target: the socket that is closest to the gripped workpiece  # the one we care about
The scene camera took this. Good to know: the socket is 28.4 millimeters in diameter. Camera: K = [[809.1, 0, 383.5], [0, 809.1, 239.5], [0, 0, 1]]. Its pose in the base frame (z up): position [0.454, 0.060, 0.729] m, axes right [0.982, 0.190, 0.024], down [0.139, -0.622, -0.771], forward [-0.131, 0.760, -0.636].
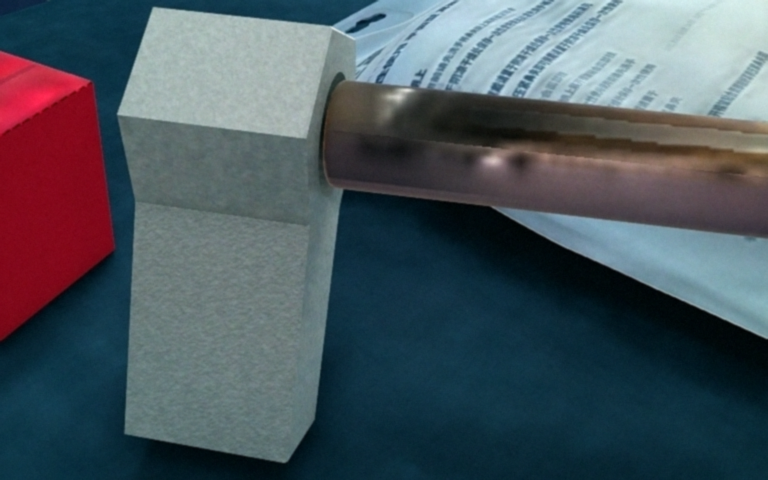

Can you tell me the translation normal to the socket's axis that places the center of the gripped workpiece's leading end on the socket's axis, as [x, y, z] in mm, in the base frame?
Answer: [0.0, 1.9, -1.7]

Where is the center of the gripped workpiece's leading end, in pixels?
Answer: (334, 133)

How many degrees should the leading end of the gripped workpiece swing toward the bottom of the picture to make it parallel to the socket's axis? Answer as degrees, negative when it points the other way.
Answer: -1

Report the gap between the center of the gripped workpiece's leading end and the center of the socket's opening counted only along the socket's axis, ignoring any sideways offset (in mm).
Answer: 0.4

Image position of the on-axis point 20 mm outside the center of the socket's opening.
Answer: (421, 146)

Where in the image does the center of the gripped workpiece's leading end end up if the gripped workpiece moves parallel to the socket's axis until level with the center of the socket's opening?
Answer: (332, 133)

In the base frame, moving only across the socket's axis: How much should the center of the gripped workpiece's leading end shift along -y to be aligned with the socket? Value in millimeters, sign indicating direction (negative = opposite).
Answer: -1.9

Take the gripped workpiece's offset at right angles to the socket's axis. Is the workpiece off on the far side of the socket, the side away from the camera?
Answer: No

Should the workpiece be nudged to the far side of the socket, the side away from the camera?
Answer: Yes

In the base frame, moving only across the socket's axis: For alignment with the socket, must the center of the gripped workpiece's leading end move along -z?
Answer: yes

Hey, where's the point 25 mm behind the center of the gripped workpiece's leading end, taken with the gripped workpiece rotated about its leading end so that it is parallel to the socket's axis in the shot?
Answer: (445, 147)

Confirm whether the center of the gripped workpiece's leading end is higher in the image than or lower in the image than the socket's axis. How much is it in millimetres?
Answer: 0.4 mm higher

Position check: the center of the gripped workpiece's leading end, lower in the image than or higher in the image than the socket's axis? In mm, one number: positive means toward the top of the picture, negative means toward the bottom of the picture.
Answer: 0.4

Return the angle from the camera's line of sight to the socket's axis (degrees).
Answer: 78

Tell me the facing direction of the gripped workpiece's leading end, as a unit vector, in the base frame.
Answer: [-1.00, -0.01, -0.01]

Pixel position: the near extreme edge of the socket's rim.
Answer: (320, 133)

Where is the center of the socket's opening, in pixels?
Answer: (334, 135)

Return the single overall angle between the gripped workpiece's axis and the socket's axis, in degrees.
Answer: 1
